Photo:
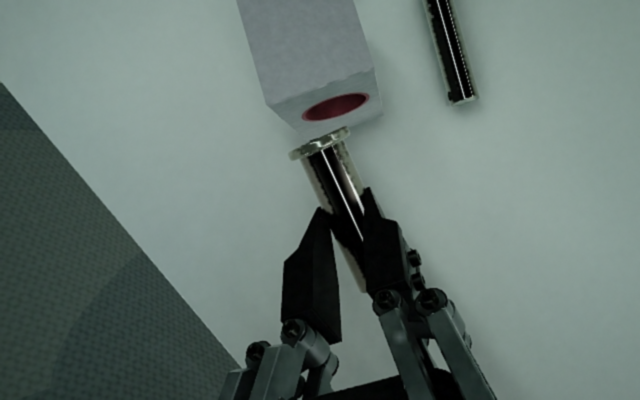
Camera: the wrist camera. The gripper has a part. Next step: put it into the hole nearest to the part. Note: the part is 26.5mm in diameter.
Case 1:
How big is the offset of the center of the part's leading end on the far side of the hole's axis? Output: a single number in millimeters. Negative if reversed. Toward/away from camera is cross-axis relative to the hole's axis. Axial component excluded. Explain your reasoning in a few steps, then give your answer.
Leading end at [316, 138], hole at [335, 107]
Gap along the axis ≈ 13.5 mm
Pushed straight in, it lands at [307, 107]
Its miss has a component of 8.6 px to the near side
Scale that way ≈ 0.7 px/mm
Offset = 8.6 / 0.7 = 12.3 mm
So: -12.3
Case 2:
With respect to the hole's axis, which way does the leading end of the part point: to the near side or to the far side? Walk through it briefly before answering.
If it were straight, the part would be seen about 77° from end-on
It's seen about 90° from end-on
Its rear end leans 90 - 77 = 13° to the far side, so its leading end points to the near side
So: Near side
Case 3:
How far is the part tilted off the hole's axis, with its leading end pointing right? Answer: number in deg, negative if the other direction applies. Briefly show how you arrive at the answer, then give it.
Leading end at [316, 138]
30 mm back along its center line: [346, 206]
If it were straight, that would be at [337, 210]
The difference has a component of 9.3 px right
At about 2.5 px/mm, that's 9.3 / 2.5 = 3.7 mm
Its rear end leans asin(3.7 / 30) = 7° that way, so its leading end points left
So: -7
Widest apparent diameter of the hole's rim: 64 px
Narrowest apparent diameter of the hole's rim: 18 px
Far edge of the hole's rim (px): [337, 116]
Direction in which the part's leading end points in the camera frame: [-0.41, -0.90, -0.12]
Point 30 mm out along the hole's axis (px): [355, 174]
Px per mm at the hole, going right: 2.3
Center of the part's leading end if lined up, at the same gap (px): [344, 137]
